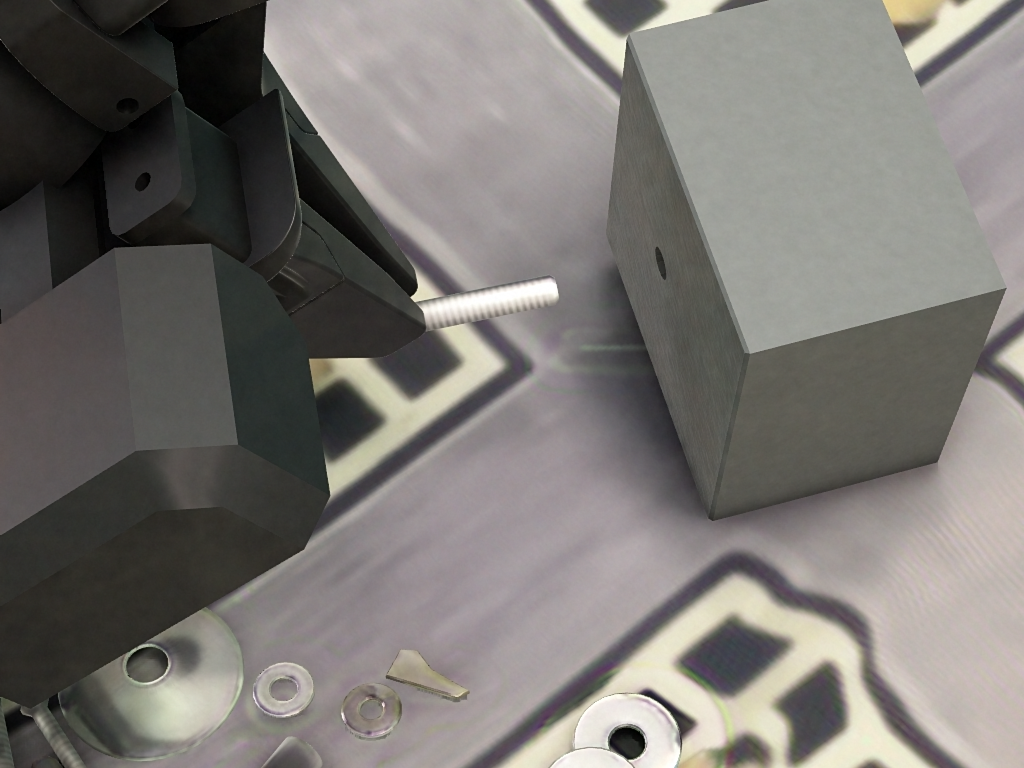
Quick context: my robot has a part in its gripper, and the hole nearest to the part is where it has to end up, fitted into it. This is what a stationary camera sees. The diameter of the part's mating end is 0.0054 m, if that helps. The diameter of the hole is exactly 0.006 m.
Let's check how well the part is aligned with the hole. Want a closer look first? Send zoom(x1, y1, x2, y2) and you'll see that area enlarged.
zoom(300, 120, 690, 510)
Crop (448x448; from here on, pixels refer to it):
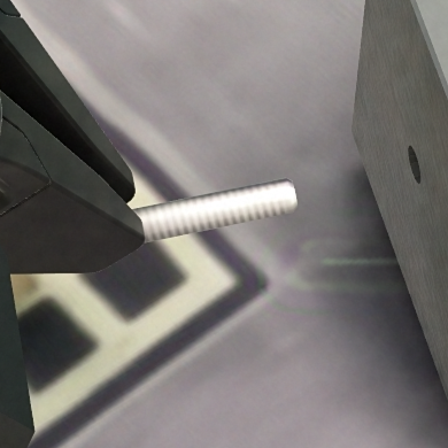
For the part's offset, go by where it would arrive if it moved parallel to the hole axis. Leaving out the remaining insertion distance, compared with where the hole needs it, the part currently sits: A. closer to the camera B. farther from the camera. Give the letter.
B
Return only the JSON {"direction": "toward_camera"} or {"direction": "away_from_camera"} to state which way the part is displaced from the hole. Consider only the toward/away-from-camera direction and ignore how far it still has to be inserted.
{"direction": "away_from_camera"}
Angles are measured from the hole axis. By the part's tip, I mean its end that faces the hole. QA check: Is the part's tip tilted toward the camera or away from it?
The tip is tilted 7° toward the camera.
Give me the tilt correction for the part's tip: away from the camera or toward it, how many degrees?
Away from the camera, 7°
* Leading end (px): (294, 193)
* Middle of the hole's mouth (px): (414, 164)
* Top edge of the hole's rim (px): (409, 144)
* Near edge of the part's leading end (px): (295, 193)
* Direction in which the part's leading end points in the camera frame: [0.98, -0.20, 0.02]
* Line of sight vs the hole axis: 78°
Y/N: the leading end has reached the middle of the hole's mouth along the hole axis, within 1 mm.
No
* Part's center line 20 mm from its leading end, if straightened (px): (169, 225)
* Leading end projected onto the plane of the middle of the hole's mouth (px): (409, 165)
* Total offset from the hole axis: 4 mm
